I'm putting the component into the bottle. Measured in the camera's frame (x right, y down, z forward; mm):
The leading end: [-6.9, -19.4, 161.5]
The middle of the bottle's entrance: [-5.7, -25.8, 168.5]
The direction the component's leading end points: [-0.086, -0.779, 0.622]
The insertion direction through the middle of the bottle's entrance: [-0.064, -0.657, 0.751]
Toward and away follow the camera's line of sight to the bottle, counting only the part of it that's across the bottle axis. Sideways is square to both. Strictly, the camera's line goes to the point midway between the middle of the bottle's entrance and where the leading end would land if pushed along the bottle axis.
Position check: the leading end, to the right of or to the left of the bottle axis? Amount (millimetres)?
Left, 1.9 mm
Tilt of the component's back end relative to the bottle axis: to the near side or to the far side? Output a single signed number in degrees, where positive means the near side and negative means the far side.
-10
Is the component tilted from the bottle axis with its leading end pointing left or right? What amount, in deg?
Left, 1°
